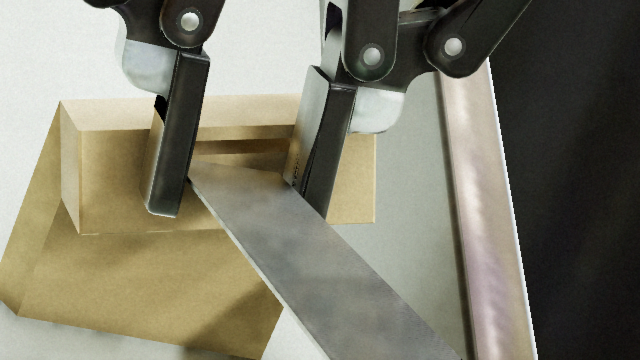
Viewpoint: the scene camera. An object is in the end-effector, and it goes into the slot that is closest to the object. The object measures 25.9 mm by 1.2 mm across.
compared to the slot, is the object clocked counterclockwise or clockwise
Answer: clockwise
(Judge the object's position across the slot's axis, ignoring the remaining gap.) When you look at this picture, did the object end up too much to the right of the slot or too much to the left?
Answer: left
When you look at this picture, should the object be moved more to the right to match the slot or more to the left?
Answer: right
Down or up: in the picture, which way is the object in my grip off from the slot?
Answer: down
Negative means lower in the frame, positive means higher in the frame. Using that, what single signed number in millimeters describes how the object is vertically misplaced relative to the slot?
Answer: -4.5 mm
